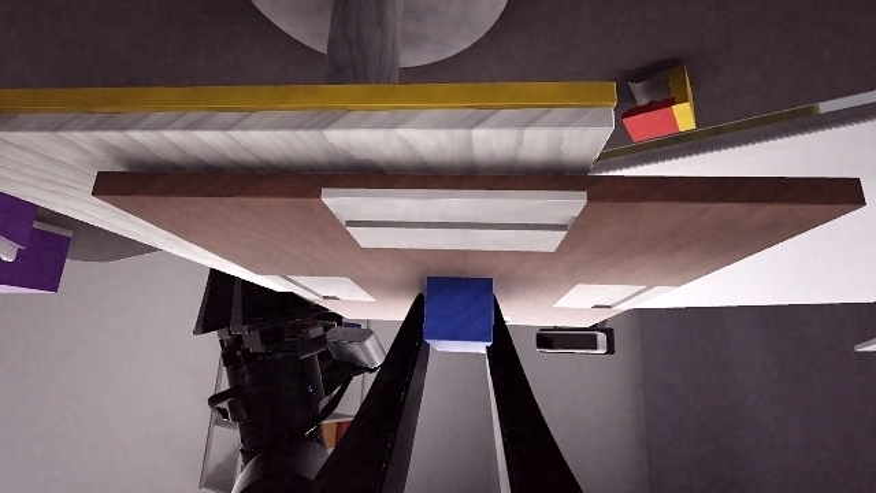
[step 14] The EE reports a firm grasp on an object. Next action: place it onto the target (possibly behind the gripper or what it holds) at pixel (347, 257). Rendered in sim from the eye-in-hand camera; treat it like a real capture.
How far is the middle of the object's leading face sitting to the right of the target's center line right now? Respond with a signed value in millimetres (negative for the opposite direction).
33.0
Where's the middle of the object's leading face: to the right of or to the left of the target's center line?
right
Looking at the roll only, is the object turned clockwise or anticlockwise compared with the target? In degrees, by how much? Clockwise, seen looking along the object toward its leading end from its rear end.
clockwise, 0.7°
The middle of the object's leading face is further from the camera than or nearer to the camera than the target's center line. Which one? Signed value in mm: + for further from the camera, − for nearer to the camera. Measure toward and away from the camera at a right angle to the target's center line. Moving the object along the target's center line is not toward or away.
2.5
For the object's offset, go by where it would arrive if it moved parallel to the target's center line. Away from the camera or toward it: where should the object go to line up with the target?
Toward it
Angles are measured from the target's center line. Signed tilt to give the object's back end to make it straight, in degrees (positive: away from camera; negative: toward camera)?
+1.7°
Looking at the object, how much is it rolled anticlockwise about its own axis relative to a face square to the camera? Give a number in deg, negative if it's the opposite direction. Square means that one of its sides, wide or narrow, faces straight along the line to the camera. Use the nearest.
1.5
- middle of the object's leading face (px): (462, 280)
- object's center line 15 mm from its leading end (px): (460, 332)
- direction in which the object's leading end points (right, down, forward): [0.04, -0.96, 0.28]
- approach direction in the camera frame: [0.04, -0.97, 0.25]
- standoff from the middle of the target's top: 4.2 mm
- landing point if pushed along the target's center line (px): (462, 266)
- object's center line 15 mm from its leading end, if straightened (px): (460, 332)
